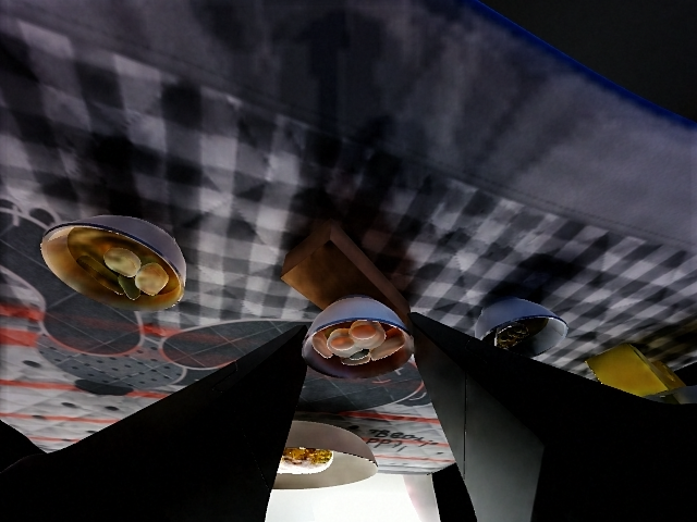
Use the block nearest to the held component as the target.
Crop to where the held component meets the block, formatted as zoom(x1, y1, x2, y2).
zoom(190, 160, 440, 410)
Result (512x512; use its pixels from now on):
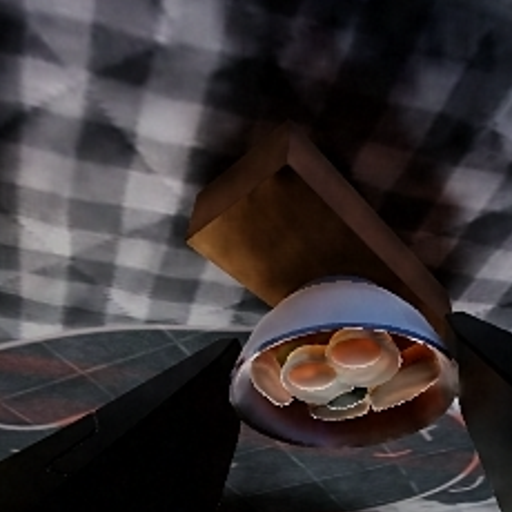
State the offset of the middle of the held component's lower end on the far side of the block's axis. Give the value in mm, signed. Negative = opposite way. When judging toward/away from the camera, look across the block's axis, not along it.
2.9
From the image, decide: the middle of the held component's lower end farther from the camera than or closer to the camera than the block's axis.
Farther
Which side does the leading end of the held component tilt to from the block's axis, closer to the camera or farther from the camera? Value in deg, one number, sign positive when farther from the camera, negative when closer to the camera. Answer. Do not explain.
0.2
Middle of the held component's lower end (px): (338, 308)
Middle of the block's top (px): (337, 295)
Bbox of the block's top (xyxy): [174, 164, 468, 382]
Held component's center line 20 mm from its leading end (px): (344, 395)
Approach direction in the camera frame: [-0.02, -0.66, 0.75]
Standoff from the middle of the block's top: 1.2 mm
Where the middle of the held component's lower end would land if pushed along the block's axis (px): (338, 304)
